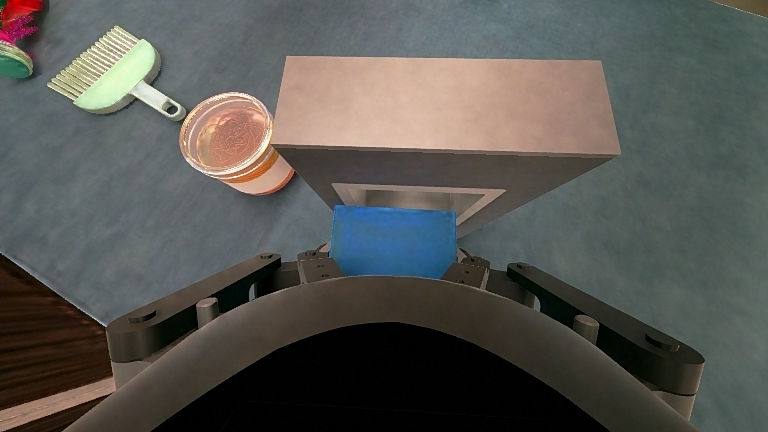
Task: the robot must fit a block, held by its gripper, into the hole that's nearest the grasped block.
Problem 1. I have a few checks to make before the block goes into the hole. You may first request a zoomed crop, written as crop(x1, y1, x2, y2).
crop(190, 60, 510, 380)
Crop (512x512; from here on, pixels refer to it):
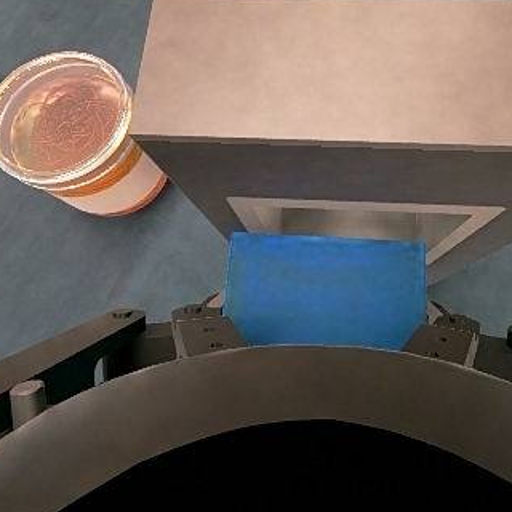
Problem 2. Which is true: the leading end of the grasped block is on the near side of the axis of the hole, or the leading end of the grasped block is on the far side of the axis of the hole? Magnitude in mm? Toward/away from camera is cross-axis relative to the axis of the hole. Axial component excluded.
Hard to tell from this view: somewhere between 2.0 mm to the far side and 12.0 mm to the far side. I'd look again from closer, or from another side.
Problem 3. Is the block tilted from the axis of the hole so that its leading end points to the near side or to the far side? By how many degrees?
1° to the far side
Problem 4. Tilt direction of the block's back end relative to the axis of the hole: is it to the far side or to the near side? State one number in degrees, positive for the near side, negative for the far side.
1
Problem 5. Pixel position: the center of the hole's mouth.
(352, 239)
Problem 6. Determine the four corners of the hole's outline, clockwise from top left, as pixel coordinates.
(252, 206), (473, 214), (417, 261), (277, 255)
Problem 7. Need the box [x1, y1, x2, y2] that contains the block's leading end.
[231, 231, 426, 277]
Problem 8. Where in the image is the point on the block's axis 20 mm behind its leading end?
(323, 309)
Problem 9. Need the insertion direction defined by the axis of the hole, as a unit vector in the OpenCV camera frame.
[0.05, -0.97, 0.24]
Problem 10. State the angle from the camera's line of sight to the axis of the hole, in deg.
74
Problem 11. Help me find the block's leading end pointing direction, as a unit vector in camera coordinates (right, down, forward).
[0.06, -0.96, 0.26]
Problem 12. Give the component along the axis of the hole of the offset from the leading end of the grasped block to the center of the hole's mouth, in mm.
7.2
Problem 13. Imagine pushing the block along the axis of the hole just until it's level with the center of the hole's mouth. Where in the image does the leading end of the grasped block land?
(326, 241)
